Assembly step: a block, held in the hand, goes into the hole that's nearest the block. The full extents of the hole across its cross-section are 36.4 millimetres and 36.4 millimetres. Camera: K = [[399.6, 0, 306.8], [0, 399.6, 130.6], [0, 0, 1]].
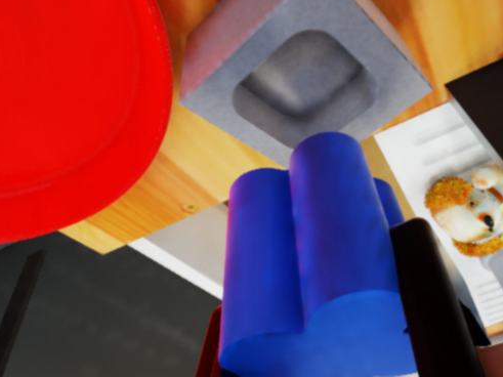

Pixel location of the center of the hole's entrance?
(307, 97)
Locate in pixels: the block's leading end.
(314, 197)
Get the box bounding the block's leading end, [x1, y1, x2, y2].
[213, 117, 405, 257]
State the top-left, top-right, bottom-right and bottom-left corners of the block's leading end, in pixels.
(213, 189), (341, 117), (405, 204), (294, 257)
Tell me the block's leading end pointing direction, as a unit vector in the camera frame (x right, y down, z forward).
[-0.11, -0.61, 0.79]
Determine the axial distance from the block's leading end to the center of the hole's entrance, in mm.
29.8
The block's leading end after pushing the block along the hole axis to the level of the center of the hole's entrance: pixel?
(298, 121)
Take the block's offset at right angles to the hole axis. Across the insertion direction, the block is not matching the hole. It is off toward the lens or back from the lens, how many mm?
Back from the lens, 8.6 mm.
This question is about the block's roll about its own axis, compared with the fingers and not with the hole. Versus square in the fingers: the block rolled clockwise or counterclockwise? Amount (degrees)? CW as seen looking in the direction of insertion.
0 deg
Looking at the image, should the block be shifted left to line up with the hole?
No
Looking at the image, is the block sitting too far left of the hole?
Yes
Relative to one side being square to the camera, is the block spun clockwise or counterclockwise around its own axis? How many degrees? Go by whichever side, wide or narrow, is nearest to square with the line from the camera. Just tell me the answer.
25 deg counterclockwise
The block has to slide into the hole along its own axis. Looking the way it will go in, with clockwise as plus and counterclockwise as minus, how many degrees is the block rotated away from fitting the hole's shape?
+10°
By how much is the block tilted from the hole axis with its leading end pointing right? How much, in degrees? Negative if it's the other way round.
2
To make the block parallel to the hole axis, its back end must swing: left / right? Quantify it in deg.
2 deg right
